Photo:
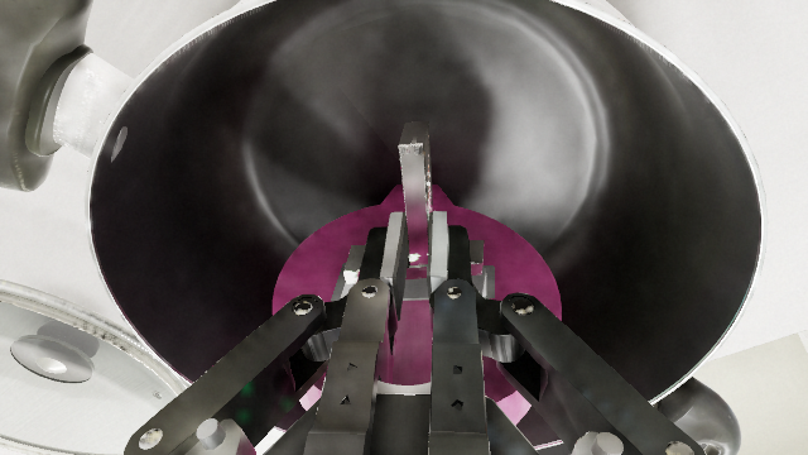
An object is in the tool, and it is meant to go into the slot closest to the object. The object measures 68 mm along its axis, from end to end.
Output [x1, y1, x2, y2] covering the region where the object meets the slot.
[310, 70, 570, 330]
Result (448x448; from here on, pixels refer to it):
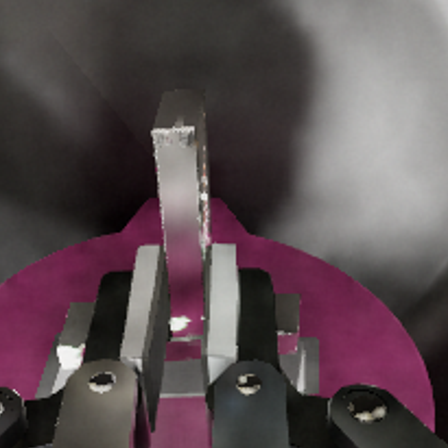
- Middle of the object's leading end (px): x=182, y=342
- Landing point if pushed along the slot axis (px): x=182, y=367
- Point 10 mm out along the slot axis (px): x=183, y=339
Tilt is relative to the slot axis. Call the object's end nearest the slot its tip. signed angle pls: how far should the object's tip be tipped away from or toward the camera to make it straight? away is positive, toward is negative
-6°
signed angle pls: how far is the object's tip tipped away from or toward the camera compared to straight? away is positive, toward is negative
+6°
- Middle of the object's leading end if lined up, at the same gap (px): x=183, y=342
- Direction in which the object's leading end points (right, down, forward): [0.09, 0.70, 0.71]
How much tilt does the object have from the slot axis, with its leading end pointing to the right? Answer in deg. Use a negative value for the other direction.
5
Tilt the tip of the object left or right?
Left
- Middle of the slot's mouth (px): x=182, y=367
